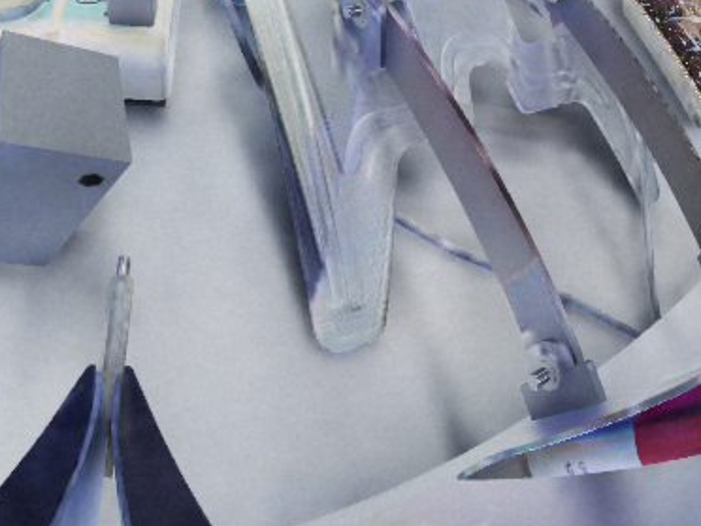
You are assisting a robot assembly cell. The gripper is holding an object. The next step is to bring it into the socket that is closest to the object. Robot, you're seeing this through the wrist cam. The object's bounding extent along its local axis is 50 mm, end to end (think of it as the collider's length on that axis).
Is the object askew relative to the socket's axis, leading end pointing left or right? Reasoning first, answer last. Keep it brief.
Leading end at (124, 258)
30 mm back along its center line: (109, 384)
If it were straight, that would be at (143, 387)
The difference has a component of 33.4 px left
At about 4.85 px/mm, that's 33.4 / 4.85 = 6.9 mm
Its rear end leans asin(6.9 / 30) = 13° that way, so its leading end points right
Answer: right
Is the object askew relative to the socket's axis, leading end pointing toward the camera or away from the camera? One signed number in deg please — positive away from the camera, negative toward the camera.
7
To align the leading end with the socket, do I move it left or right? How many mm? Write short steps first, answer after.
Leading end at (124, 258), socket at (91, 180)
Gap along the axis ≈ 24.2 mm
Pushed straight in, it lands at (113, 169)
Its miss has a component of 23.4 px right
Scale that way ≈ 3.92 px/mm
Offset = 23.4 / 3.92 = 6.0 mm
Answer: left, 6.0 mm
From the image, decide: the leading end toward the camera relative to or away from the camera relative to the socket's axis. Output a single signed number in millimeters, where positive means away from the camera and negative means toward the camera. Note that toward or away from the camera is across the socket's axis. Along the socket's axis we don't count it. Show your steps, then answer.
Leading end at (124, 258), socket at (91, 180)
Gap along the axis ≈ 24.2 mm
Pushed straight in, it lands at (113, 169)
Its miss has a component of 9.0 px toward the camera
Scale that way ≈ 2.0 px/mm
Offset = 9.0 / 2.0 = 4.5 mm
Answer: -4.5
